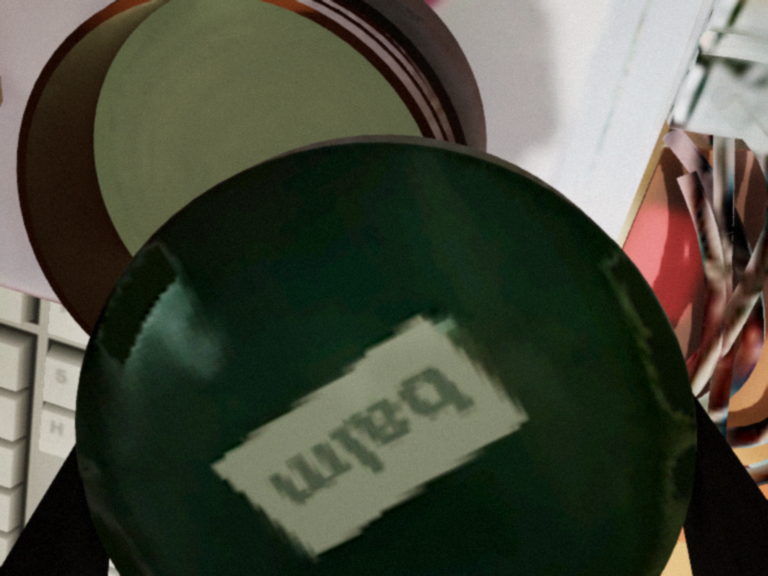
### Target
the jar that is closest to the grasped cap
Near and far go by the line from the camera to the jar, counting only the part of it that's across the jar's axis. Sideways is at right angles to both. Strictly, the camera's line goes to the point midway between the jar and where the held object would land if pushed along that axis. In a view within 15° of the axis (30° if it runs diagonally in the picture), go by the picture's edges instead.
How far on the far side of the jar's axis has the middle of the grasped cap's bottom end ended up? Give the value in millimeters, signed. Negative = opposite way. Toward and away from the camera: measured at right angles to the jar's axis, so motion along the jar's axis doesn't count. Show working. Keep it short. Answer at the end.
Leading end at (385,414), jar at (228,221)
Gap along the axis ≈ 18.3 mm
Pushed straight on, it lands at (405,353)
Its miss has a component of 25.2 px farther from the camera
Scale that way ≈ 5.36 px/mm
Offset = 25.2 / 5.36 = 4.7 mm
Final answer: 4.7

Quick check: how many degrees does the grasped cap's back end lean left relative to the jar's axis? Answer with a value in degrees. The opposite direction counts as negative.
0

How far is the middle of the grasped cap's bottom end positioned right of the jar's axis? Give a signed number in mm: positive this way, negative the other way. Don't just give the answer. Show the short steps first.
Leading end at (385,414), jar at (228,221)
Gap along the axis ≈ 18.3 mm
Pushed straight on, it lands at (405,353)
Its miss has a component of 219.2 px right
Scale that way ≈ 6.15 px/mm
Offset = 219.2 / 6.15 = 35.6 mm
Final answer: 35.6

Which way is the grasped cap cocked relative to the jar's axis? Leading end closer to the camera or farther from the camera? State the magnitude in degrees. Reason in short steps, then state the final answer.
Leading end at (385,414)
10 mm back along its center line: (381,442)
If it were straight, that would be at (373,454)
The difference has a component of 13.8 px closer to the camera
At about 6.04 px/mm, that's 13.8 / 6.04 = 2.3 mm
Its back end leans asin(2.3 / 10) = 13° that way, so its leading end points farther from the camera
Final answer: Farther, 13 degrees

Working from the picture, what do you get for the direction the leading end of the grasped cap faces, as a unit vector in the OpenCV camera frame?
[0.06, -0.24, 0.97]

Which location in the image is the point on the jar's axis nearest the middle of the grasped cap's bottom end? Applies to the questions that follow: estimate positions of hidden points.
(184,266)
